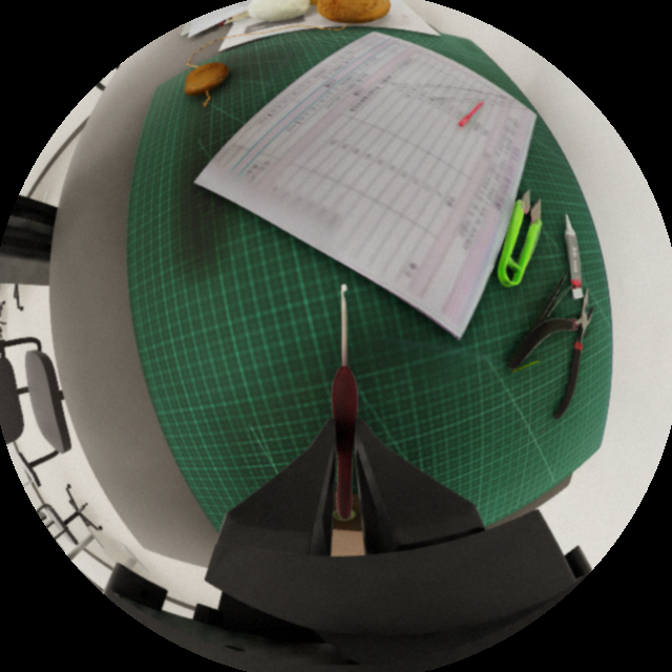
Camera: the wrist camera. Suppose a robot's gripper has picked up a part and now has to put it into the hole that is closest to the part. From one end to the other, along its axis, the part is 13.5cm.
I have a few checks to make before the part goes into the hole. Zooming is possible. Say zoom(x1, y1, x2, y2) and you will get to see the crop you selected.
zoom(290, 460, 400, 570)
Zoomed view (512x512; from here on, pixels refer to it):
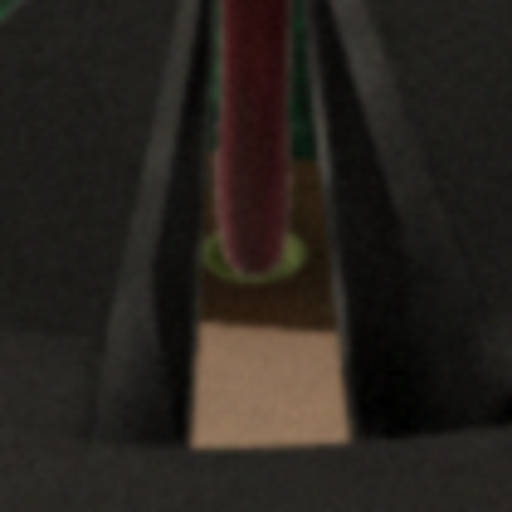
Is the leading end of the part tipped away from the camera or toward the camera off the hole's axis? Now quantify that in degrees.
4.4° away
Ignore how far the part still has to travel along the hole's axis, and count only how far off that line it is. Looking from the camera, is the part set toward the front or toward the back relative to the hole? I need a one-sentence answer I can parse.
It is set toward the front.
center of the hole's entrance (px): (253, 252)
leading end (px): (253, 266)
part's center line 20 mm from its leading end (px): (254, 173)
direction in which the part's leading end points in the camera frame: [0.01, 0.99, 0.15]
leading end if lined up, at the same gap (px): (254, 239)
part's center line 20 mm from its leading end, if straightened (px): (256, 165)
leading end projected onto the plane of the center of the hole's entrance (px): (253, 279)
